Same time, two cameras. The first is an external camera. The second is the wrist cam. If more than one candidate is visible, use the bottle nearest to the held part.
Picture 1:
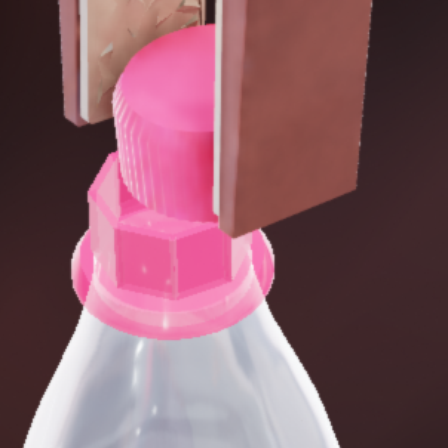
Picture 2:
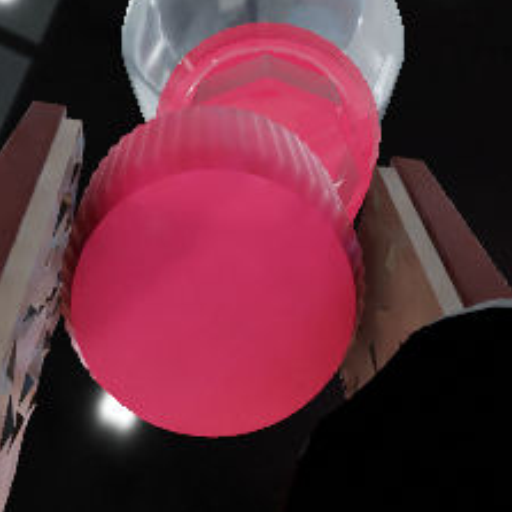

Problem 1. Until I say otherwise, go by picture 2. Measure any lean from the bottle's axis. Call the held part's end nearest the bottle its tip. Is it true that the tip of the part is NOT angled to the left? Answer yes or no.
no
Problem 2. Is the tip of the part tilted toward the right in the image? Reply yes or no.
no
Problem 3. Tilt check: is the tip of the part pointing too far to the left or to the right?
left
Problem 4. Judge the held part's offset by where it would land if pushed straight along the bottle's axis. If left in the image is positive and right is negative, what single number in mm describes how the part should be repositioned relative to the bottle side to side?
-6.6 mm
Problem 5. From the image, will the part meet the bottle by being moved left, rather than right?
No
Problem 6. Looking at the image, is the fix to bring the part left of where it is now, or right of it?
The fix is to bring it right.
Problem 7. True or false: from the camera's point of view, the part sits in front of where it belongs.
False
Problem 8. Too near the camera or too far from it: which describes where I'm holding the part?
Too far from it.
